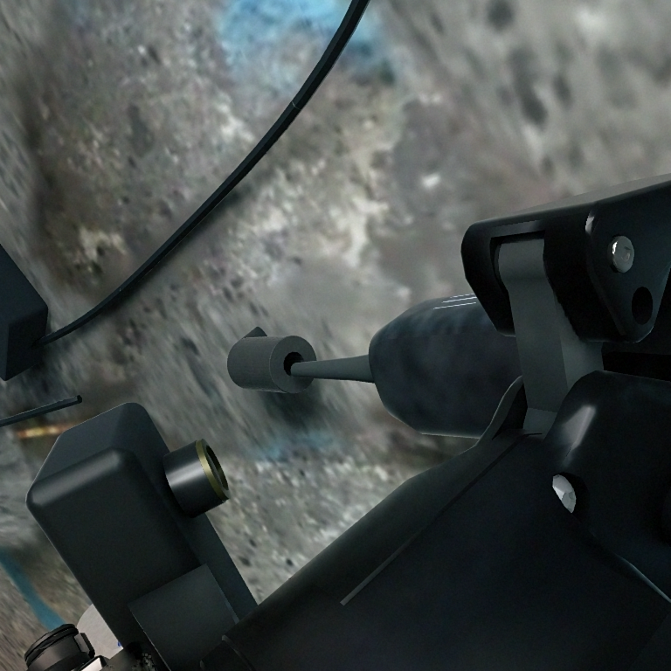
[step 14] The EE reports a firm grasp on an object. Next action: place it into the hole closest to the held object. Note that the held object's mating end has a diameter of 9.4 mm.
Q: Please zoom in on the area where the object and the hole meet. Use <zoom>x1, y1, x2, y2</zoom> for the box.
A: <zoom>240, 320, 340, 420</zoom>
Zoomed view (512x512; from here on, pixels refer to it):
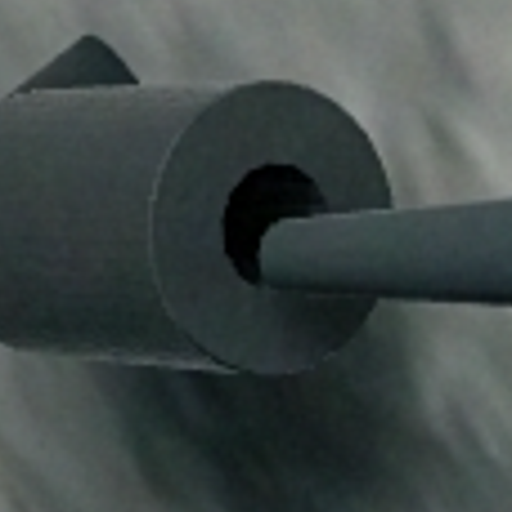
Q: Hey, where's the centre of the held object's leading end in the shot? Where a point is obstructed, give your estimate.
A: [288, 257]
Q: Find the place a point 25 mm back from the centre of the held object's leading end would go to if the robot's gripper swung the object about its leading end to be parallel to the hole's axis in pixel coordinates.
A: [441, 263]
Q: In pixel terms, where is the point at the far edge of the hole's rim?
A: [331, 229]
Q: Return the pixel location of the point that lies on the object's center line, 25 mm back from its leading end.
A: [457, 253]
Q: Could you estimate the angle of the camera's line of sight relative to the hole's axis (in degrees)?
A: 34.5°
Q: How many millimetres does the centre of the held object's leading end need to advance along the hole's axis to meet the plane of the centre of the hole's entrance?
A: 6.6 mm
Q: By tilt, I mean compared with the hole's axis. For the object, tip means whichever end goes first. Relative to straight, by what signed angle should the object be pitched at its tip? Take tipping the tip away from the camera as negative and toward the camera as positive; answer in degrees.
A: -4.3°
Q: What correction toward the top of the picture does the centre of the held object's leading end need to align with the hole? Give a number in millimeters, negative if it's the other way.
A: 3.0
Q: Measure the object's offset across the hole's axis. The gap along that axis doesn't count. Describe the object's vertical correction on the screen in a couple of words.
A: Move it up
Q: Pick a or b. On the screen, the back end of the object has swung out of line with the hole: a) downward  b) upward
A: b
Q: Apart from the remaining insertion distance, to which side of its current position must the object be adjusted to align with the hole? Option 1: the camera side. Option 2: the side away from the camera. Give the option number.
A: 2
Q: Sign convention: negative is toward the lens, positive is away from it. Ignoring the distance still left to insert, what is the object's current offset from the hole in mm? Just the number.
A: -3.0
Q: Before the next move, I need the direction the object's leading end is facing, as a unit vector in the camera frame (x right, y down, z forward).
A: [-0.68, 0.06, 0.73]
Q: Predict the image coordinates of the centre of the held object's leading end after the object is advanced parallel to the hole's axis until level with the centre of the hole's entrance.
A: [251, 256]
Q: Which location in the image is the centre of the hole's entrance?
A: [277, 227]
